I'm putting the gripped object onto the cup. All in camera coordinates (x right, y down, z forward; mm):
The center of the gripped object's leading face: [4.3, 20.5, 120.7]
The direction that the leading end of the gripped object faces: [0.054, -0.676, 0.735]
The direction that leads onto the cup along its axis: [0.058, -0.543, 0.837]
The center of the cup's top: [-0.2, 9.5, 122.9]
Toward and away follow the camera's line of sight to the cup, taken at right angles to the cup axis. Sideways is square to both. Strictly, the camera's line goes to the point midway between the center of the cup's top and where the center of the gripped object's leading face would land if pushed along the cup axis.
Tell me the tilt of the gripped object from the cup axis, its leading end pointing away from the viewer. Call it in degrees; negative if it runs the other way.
-10
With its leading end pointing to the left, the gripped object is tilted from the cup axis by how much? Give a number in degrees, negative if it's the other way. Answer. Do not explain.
1
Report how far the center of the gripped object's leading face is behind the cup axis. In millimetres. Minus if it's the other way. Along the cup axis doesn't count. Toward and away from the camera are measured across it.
7.8
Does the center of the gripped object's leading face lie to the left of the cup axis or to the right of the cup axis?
right
